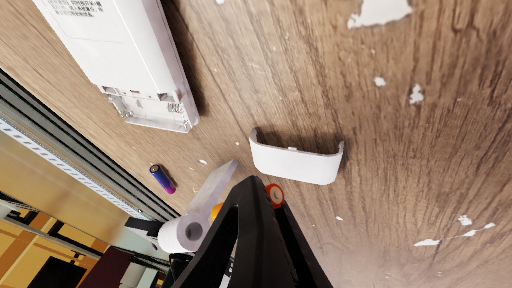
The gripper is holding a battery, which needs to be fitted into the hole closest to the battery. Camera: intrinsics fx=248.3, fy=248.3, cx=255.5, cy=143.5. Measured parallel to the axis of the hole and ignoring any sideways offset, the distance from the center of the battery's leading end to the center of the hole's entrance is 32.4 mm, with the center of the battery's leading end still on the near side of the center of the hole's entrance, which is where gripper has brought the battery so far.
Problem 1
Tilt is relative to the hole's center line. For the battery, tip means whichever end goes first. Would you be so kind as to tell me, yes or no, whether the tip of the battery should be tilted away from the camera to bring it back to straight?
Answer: Yes
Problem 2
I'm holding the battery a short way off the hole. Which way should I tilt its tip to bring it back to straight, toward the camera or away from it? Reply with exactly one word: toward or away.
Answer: away
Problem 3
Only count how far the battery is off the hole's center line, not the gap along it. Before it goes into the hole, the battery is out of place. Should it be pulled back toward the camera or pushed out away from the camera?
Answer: Pulled back
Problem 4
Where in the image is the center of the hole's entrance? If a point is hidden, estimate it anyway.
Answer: (194,231)
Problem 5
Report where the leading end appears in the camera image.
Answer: (218,214)
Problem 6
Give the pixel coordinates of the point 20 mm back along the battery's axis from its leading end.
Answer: (241,206)
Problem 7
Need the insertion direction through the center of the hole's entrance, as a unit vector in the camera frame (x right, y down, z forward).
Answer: [-0.58, 0.35, 0.74]
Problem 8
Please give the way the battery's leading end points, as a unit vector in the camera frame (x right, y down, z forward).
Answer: [-0.65, 0.37, 0.66]
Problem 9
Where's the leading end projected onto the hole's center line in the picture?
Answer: (218,226)
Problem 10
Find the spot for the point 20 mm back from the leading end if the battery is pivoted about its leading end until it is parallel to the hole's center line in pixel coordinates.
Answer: (238,208)
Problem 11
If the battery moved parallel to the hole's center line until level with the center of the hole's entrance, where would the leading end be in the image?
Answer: (194,221)
